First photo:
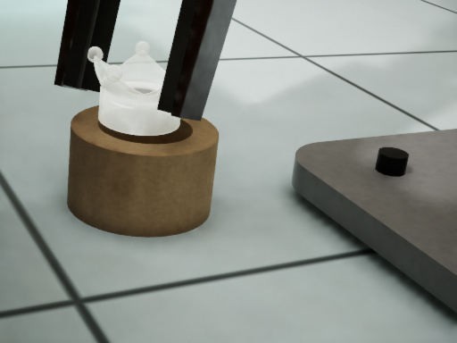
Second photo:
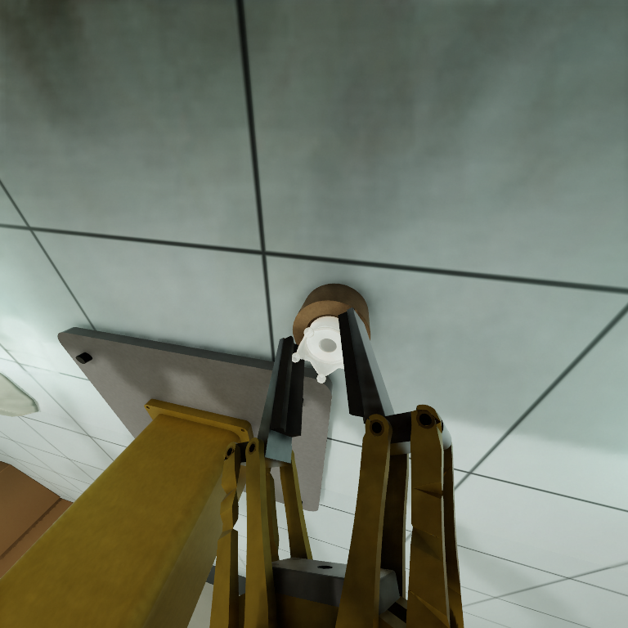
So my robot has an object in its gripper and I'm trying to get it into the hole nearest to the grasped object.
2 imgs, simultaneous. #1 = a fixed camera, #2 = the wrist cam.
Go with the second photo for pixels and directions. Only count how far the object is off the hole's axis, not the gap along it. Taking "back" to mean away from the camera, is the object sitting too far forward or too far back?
too far forward
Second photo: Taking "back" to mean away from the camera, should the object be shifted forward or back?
back
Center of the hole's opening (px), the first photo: (145, 126)
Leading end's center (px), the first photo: (139, 120)
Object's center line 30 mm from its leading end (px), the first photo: (144, 60)
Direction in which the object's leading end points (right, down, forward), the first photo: [-0.12, 0.91, 0.39]
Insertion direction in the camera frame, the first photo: [-0.11, 0.92, 0.38]
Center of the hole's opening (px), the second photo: (329, 336)
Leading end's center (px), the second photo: (330, 335)
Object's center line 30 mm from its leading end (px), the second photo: (324, 358)
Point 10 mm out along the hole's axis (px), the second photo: (328, 343)
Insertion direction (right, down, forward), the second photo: [0.20, -0.48, 0.85]
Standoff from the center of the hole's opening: 3 mm
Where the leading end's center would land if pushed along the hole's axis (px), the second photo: (330, 333)
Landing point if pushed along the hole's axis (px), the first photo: (138, 126)
